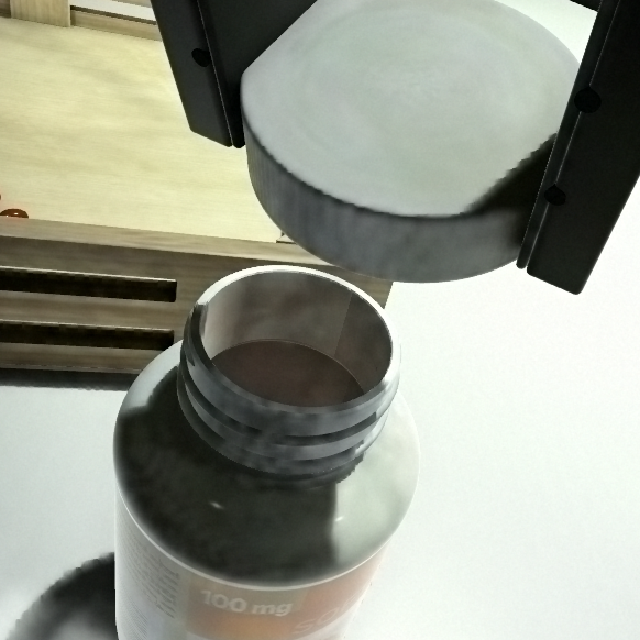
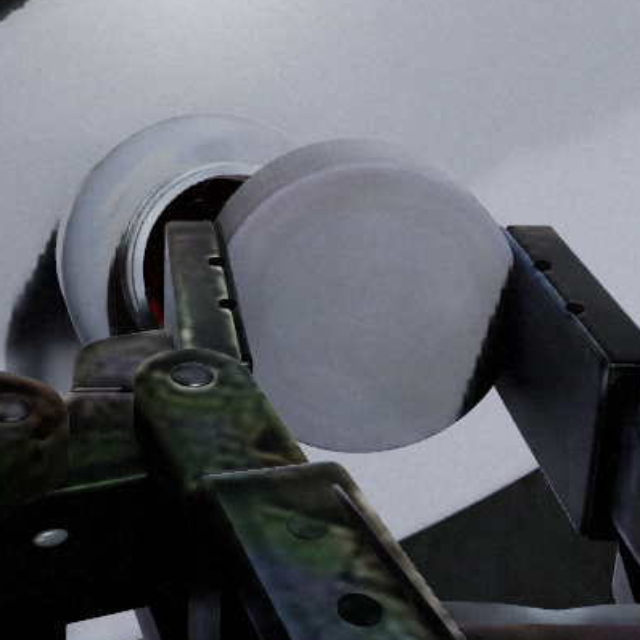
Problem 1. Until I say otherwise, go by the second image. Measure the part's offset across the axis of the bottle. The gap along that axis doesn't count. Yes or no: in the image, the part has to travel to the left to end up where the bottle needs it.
Yes
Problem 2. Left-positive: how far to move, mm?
8.9 mm
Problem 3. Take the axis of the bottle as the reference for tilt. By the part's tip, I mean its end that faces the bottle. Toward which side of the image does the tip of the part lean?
Right
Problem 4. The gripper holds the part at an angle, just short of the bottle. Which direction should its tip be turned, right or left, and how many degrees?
Left, 2.5 degrees
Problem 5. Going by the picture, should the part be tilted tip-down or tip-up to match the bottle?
tip-down
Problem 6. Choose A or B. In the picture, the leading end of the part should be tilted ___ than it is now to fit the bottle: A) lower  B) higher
A
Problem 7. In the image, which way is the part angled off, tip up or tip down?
Tip up
